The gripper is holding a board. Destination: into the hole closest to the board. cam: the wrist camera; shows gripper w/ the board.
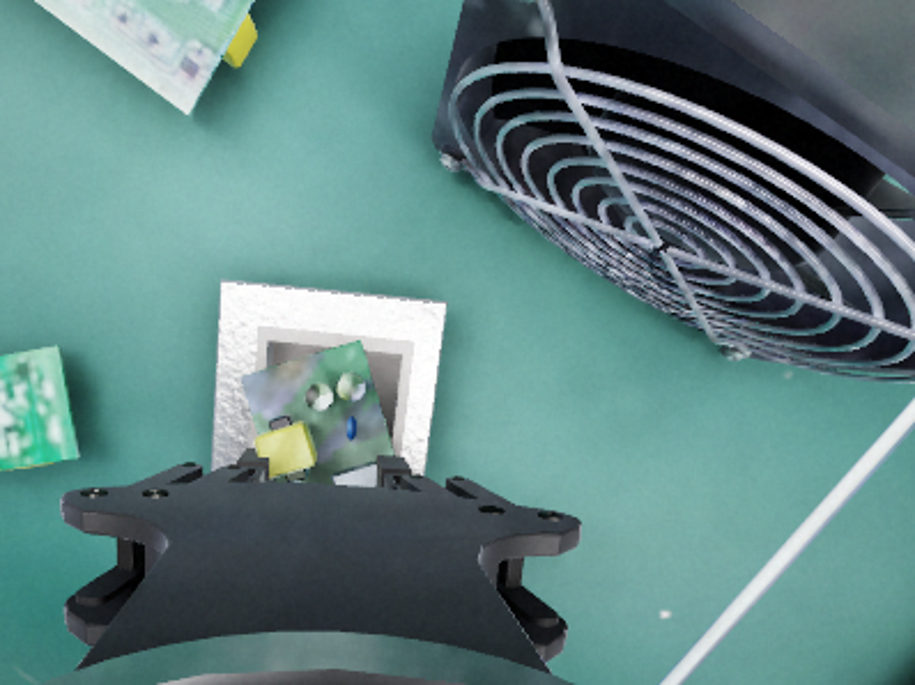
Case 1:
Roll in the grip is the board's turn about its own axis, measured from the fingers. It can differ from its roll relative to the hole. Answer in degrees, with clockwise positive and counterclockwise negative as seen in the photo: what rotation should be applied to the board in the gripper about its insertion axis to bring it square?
+20°
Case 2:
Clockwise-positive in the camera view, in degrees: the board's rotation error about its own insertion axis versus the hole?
-23°
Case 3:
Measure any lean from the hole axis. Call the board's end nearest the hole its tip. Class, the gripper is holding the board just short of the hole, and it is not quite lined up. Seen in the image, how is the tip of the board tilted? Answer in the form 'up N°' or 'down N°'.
down 6°
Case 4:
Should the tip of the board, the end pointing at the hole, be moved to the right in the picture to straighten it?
Yes
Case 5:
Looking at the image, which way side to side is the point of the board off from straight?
Left
